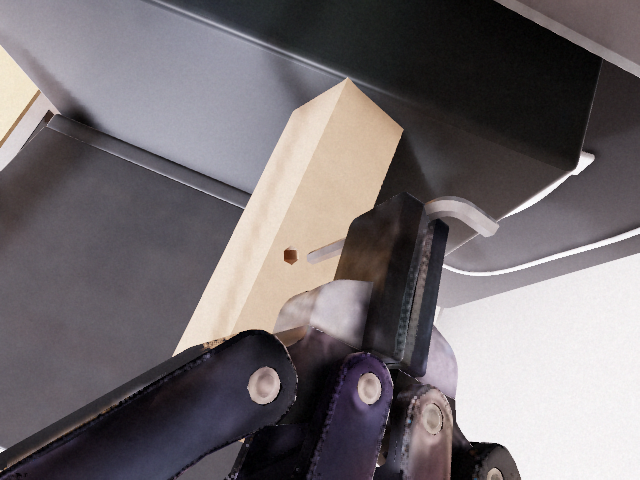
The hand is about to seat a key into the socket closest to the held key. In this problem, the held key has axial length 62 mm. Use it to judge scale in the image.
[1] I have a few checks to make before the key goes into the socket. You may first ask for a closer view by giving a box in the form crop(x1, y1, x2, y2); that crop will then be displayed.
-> crop(200, 160, 370, 330)
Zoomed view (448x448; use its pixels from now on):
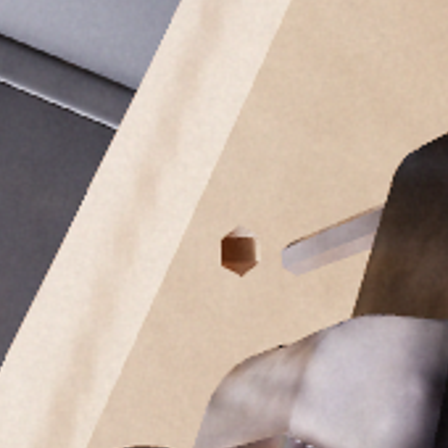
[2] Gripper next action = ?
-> Swing the key's rear end 11° toward the bottom of the picture, pivoting on its leading end. Shift the key 1.2 mm toward the top of the picture and 8.8 mm away from the viewer. Then guide it straight in.
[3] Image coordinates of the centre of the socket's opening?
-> [240, 250]
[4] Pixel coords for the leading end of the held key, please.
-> [294, 258]
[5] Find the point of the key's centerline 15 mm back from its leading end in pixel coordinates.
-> [361, 232]
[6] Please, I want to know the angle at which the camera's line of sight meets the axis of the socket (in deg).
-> 29°
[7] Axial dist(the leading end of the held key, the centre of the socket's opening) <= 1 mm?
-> no
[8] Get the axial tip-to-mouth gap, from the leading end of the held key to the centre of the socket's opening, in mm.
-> 29.5 mm
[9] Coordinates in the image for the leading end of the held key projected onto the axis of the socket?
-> [353, 248]
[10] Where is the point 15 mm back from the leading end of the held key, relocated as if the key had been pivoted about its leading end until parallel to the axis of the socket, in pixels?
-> [365, 257]
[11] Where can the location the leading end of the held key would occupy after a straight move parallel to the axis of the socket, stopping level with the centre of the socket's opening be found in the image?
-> [187, 259]
